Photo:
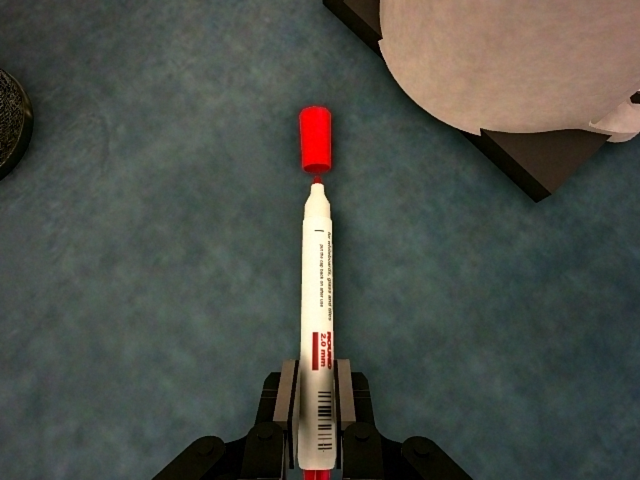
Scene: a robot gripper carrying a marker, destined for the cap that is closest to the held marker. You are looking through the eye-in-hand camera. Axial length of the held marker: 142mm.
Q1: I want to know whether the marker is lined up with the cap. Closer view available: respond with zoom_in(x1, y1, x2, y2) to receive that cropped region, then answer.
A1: zoom_in(250, 130, 370, 250)
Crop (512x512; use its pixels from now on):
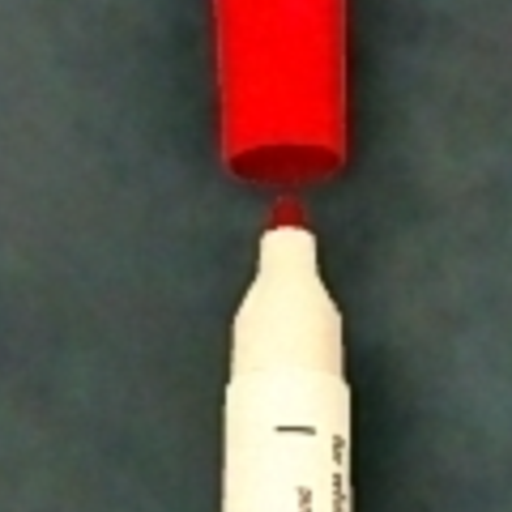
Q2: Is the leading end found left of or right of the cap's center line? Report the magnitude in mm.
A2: 0.2 mm right
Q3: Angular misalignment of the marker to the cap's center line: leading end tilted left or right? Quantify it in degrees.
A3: 2° right
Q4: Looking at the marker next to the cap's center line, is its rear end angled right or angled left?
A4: left
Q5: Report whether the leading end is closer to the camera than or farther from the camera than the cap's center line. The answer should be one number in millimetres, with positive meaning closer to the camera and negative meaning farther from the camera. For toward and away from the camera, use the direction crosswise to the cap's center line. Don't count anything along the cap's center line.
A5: 5.4
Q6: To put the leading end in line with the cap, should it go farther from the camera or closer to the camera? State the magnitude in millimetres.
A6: 5.4 mm farther
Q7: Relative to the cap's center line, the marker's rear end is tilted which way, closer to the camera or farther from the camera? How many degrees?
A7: 11° closer
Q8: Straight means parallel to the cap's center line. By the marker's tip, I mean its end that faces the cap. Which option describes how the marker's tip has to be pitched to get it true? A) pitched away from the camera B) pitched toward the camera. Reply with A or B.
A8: B
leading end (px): (288, 198)
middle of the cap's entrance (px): (285, 163)
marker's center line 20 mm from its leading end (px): (287, 345)
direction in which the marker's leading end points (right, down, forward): [0.00, -0.93, 0.38]
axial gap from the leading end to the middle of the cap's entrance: 6.5 mm
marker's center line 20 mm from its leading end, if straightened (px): (293, 356)
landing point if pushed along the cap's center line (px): (286, 148)
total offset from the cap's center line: 5.4 mm
